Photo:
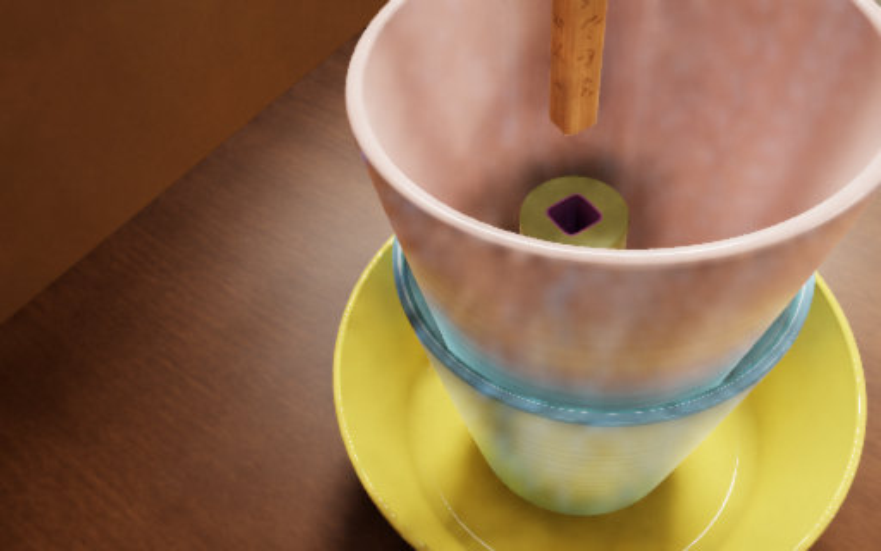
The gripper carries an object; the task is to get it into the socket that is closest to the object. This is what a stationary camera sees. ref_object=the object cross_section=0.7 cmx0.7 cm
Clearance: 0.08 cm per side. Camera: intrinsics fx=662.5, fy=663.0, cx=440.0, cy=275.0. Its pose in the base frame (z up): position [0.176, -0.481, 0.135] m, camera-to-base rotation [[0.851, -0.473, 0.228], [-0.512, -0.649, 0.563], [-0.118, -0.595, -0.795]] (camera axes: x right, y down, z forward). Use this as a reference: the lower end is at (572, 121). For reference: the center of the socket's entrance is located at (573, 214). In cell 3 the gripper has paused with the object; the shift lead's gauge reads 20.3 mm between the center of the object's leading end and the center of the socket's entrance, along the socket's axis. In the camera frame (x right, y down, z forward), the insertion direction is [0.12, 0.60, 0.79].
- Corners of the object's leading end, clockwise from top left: (546, 118), (578, 104), (599, 125), (566, 139)
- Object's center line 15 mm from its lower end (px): (576, 51)
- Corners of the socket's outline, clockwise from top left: (544, 211), (577, 192), (604, 217), (569, 236)
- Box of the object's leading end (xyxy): [546, 104, 599, 139]
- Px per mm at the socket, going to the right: 5.0
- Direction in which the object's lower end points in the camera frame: [0.12, 0.60, 0.79]
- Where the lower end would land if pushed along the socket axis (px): (568, 197)
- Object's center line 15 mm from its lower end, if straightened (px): (575, 51)
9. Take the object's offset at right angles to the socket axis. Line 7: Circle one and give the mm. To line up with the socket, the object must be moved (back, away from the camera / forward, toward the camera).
Forward, toward the camera, 5 mm
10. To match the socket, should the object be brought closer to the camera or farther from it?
Closer
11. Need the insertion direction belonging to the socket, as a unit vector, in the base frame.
[0.00, 0.00, -1.00]
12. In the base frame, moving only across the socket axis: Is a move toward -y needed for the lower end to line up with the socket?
Yes
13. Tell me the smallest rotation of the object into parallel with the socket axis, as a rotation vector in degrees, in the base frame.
[0, 0, 0]
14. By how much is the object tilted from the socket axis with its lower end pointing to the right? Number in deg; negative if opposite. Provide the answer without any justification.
0
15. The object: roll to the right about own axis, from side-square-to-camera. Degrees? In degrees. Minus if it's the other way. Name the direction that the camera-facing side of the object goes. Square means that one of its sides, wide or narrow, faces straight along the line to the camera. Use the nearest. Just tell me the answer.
35
